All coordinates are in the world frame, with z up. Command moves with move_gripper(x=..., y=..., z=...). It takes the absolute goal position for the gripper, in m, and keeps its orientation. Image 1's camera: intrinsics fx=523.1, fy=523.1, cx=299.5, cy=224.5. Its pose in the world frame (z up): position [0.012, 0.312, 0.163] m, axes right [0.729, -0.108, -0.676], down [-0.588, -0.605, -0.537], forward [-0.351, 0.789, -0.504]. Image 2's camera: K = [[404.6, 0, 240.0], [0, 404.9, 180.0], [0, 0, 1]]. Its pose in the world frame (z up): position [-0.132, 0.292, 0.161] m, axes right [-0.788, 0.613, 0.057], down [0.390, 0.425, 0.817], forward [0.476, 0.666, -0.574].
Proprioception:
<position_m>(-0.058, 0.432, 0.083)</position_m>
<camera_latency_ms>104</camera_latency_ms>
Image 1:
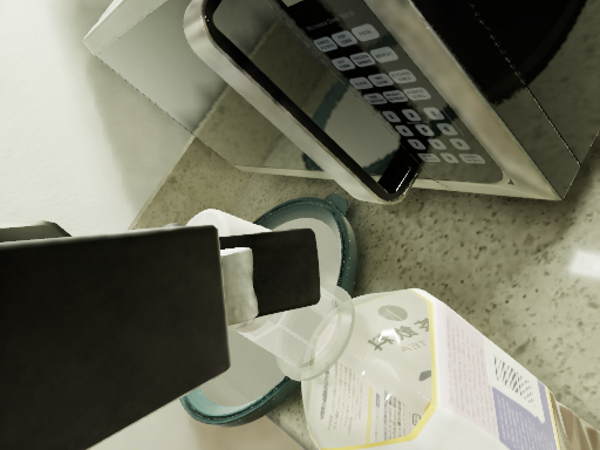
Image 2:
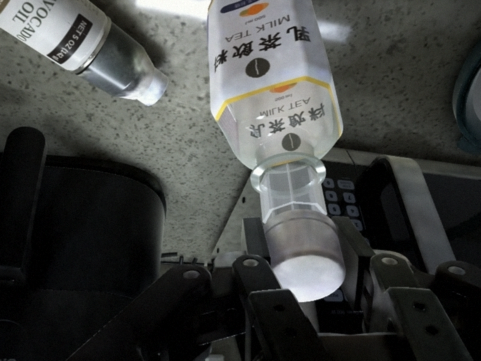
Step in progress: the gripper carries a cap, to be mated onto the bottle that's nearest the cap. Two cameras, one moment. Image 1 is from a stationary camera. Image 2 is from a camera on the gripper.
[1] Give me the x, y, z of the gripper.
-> (-0.058, 0.432, 0.083)

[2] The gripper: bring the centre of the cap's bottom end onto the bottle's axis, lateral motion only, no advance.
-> move_gripper(x=-0.059, y=0.429, z=0.083)
